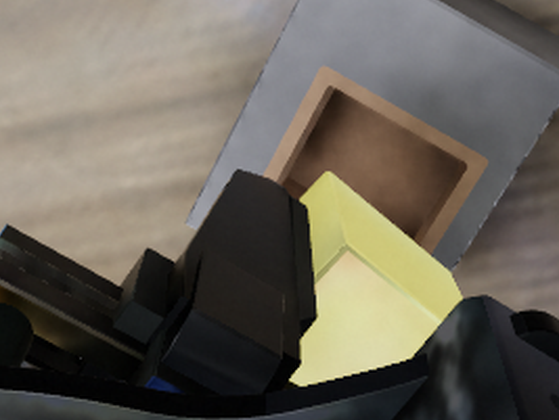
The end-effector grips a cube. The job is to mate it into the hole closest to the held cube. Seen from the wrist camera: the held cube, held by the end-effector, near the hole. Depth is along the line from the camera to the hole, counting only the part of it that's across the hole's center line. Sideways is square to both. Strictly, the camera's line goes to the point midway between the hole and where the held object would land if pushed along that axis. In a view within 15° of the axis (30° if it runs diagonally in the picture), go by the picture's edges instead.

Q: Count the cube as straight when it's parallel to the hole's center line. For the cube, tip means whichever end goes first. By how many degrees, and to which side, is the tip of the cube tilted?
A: 16° to the left
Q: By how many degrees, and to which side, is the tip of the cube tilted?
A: 16° to the left
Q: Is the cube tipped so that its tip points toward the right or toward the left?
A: Its tip points toward the left.
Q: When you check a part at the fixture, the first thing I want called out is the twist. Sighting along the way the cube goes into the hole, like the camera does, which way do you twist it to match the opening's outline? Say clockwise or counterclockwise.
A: counterclockwise
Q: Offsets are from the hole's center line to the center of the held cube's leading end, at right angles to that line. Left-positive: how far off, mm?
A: -3.4 mm
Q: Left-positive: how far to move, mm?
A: 3.4 mm
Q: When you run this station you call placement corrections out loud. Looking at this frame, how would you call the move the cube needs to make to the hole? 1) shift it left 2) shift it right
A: 1
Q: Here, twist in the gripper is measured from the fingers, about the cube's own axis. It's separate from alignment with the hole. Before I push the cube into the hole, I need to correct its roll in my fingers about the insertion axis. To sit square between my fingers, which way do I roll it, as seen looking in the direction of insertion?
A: Counterclockwise
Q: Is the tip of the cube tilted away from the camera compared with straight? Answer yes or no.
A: yes
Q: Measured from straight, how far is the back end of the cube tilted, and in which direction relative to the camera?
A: 11°, toward the camera
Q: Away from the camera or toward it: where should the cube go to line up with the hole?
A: Toward it
